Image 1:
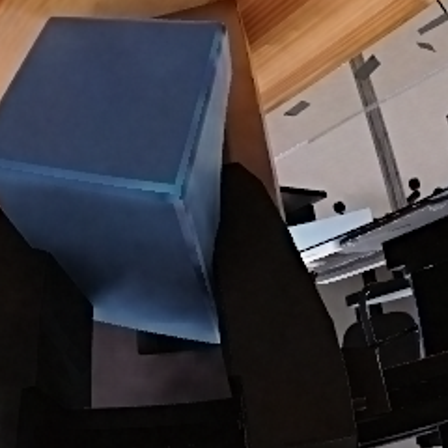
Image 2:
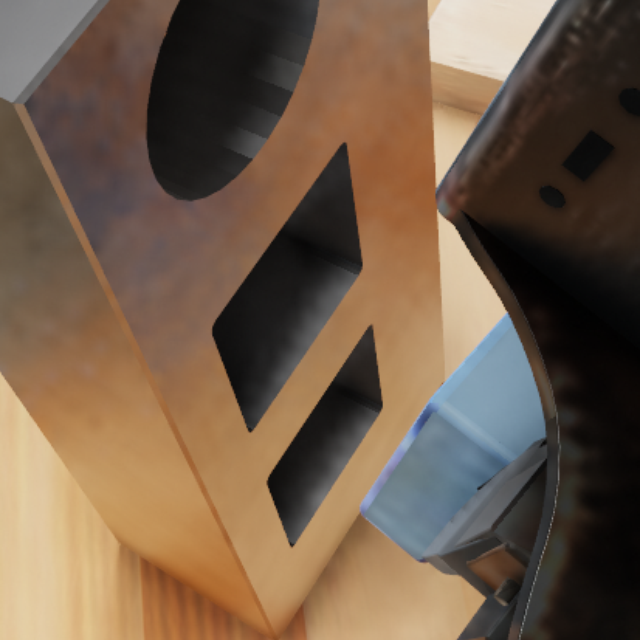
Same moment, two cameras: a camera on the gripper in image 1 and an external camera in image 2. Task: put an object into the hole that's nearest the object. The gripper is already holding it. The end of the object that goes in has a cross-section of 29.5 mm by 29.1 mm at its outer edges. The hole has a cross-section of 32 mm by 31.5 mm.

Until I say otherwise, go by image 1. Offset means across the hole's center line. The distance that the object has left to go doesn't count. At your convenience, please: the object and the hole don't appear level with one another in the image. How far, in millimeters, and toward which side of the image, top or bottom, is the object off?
Toward the top, 1.3 mm
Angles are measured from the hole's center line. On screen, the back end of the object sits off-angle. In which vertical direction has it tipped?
Up
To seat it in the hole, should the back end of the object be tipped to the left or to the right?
left
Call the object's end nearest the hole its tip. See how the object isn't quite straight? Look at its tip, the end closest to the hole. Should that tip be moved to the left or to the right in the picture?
Right
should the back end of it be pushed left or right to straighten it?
left
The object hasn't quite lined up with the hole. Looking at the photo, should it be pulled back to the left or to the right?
It should be pulled back to the left.
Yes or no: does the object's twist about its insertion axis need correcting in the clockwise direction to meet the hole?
No
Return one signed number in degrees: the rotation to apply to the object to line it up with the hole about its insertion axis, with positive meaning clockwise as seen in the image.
-17
